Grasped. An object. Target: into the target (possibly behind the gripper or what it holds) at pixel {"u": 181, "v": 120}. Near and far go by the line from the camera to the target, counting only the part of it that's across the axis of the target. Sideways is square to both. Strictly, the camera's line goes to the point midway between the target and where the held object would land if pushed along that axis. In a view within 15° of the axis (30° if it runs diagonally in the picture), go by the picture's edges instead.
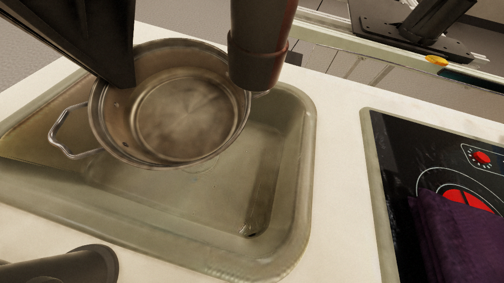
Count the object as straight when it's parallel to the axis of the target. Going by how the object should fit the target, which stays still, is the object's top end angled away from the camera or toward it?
The top end is angled 9 degrees toward the camera.
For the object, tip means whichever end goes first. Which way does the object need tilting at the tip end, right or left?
Left
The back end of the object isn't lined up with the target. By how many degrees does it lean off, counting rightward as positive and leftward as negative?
-4°
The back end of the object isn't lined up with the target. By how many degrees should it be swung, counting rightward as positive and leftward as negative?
+4°
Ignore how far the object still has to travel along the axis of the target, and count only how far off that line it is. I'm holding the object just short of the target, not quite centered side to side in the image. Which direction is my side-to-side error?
Rightward.
